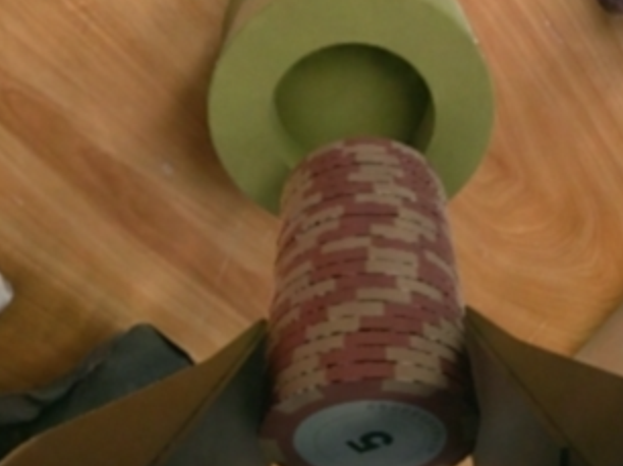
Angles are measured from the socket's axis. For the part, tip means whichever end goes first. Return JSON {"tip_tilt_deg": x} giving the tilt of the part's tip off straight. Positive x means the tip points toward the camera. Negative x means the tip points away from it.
{"tip_tilt_deg": 5}
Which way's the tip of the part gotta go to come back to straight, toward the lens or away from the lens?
Away
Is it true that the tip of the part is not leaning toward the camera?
No
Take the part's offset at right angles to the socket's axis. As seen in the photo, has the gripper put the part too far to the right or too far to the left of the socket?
It has put it too far to the right.
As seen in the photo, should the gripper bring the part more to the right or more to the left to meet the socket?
It should bring it more to the left.
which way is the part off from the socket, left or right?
right
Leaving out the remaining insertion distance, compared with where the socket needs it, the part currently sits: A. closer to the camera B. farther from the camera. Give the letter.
B
